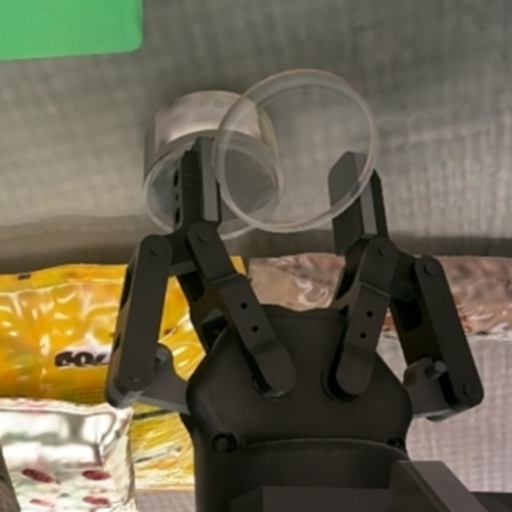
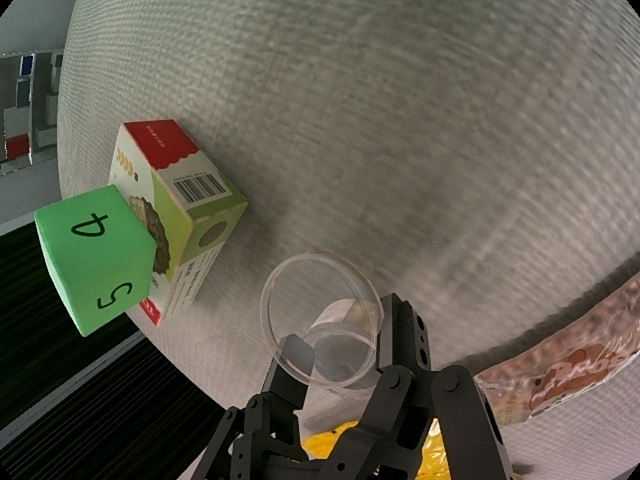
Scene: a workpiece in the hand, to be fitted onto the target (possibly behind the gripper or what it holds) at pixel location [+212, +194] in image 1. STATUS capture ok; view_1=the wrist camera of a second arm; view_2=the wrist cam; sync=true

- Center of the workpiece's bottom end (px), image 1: (292, 151)
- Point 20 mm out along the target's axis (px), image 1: (215, 229)
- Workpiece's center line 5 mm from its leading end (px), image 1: (296, 156)
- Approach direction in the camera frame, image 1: [0.01, -0.79, 0.62]
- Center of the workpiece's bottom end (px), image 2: (319, 321)
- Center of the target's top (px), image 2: (342, 368)
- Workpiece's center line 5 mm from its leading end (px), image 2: (312, 323)
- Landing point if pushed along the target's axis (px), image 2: (329, 306)
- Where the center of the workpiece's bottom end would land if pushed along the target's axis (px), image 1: (289, 130)
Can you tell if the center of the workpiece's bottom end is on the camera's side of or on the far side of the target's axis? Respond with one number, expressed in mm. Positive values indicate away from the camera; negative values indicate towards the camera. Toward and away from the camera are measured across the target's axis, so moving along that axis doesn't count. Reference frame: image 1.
-28.8
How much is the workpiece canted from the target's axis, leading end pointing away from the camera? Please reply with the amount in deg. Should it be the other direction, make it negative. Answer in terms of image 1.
19
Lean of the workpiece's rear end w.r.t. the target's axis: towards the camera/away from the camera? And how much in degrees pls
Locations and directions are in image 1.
Towards, 19 degrees
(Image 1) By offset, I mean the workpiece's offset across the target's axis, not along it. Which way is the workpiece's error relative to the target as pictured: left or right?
Right
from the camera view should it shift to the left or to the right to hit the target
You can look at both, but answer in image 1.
to the left
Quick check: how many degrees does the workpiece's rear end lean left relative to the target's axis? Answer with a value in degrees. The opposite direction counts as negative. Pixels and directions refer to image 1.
-12
